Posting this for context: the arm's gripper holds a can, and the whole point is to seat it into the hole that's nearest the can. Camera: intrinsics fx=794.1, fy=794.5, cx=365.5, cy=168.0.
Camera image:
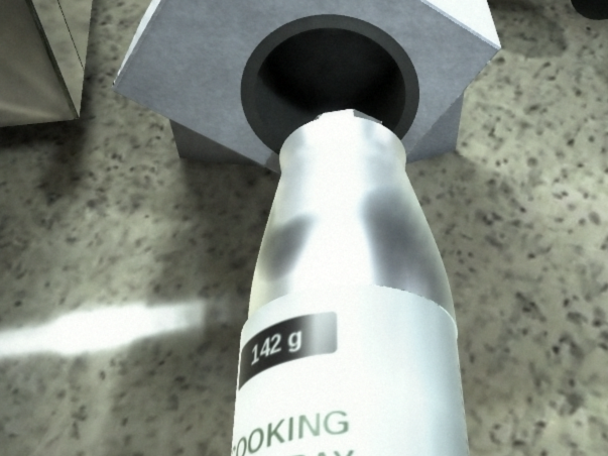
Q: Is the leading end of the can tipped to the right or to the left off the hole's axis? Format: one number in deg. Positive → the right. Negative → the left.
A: -1
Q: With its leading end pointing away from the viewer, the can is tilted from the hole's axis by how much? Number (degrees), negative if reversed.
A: -13
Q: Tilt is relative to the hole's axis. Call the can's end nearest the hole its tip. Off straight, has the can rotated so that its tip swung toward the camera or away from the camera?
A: Toward the camera
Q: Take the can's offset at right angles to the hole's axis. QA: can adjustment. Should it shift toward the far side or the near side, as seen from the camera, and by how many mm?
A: Near side, 7.3 mm
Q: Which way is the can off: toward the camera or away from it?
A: Away from the camera, 7.3 mm.
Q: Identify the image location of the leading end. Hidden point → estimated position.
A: (344, 138)
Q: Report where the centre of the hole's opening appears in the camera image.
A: (330, 97)
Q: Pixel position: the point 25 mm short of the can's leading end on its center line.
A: (345, 204)
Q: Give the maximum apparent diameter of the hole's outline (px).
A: 151 px
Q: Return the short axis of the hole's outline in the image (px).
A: 130 px
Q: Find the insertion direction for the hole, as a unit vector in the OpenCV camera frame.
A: [-0.02, -0.61, 0.79]
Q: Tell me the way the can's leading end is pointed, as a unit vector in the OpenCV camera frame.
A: [-0.03, -0.77, 0.64]
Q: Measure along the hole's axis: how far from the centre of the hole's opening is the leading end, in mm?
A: 11.3 mm
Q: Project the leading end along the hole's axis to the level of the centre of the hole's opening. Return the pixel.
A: (344, 117)
